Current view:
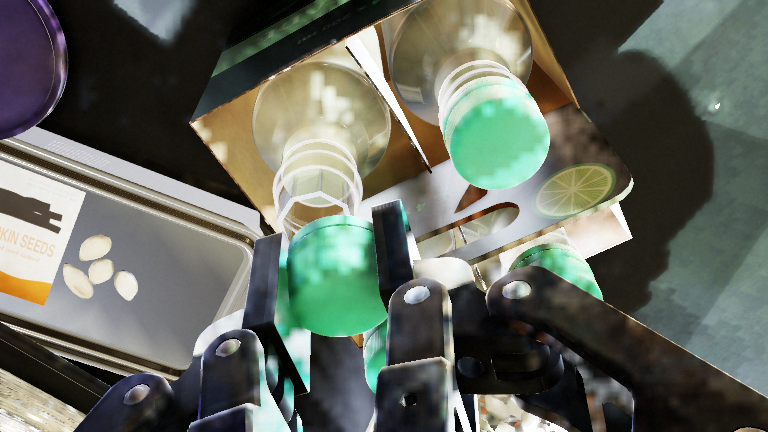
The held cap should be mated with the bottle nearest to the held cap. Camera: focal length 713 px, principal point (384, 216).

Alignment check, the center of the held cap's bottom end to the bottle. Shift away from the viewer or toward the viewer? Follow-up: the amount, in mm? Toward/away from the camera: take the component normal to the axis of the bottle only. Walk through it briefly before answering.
Leading end at (337, 251), bottle at (315, 225)
Gap along the axis ≈ 13.5 mm
Pushed straight on, it lands at (338, 223)
Its miss has a component of 2.3 px toward the viewer
Scale that way ≈ 3.22 px/mm
Offset = 2.3 / 3.22 = 0.7 mm
=> 0.7 mm away

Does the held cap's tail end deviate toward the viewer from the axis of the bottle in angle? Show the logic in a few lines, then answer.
If it were straight, the held cap would be seen about 33° from end-on
It's seen about 45° from end-on
Its tail end leans 45 - 33 = 12° away from the viewer, so its leading end points toward the viewer
=> No

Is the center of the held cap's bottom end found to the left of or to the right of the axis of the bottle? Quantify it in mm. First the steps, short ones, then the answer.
Leading end at (337, 251), bottle at (315, 225)
Gap along the axis ≈ 13.5 mm
Pushed straight on, it lands at (338, 223)
Its miss has a component of 22.4 px to the right
Scale that way ≈ 3.77 px/mm
Offset = 22.4 / 3.77 = 5.9 mm
=> 5.9 mm right

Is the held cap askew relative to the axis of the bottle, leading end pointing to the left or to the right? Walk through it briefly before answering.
Leading end at (337, 251)
10 mm back along its center line: (341, 281)
If it were straight, that would be at (337, 274)
The difference has a component of 3.7 px to the right
At about 4.19 px/mm, that's 3.7 / 4.19 = 0.9 mm
Its tail end leans asin(0.9 / 10) = 5° that way, so its leading end points to the left
=> Left
